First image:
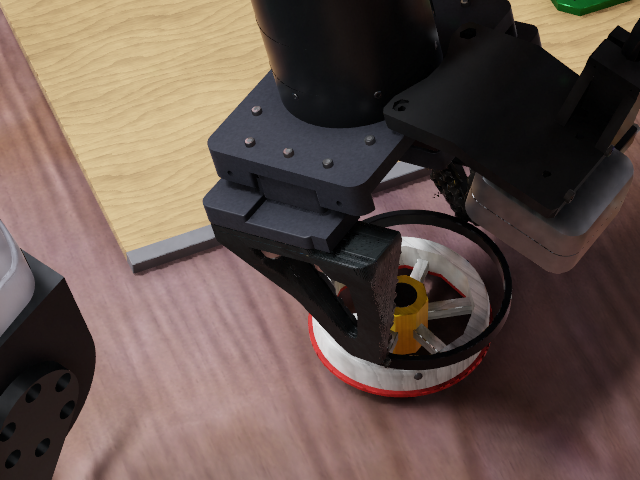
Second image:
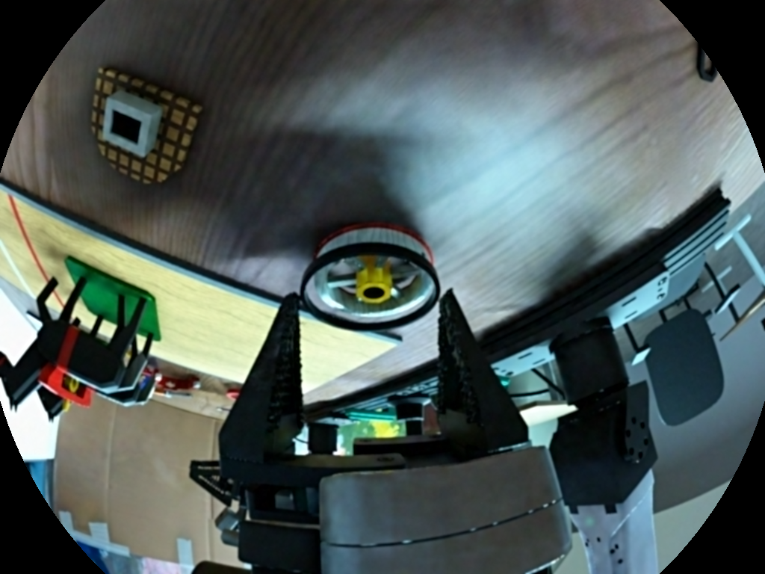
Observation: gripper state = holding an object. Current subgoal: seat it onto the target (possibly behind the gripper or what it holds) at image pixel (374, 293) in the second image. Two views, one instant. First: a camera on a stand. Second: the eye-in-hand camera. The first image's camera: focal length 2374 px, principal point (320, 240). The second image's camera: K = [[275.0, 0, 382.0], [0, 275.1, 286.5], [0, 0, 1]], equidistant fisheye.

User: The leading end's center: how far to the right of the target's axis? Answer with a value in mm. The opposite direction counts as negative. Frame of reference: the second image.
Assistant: -2.1

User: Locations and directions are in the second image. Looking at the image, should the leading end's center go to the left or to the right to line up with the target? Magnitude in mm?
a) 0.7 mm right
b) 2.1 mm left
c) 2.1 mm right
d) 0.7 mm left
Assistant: c

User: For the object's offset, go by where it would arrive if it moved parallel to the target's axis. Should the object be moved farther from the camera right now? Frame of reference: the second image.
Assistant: Yes

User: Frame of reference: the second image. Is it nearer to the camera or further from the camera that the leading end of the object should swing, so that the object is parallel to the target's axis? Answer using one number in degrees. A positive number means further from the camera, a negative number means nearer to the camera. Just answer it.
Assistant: 0
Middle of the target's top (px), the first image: (400, 295)
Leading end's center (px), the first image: (413, 293)
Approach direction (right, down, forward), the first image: [0.01, 0.65, 0.76]
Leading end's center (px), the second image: (370, 291)
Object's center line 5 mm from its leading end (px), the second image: (370, 299)
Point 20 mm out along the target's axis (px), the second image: (375, 326)
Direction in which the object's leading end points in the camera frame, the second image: [-0.05, -0.81, 0.59]
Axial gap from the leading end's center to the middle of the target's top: 1.6 mm
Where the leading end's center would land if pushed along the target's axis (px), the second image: (370, 288)
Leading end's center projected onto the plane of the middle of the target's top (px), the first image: (413, 295)
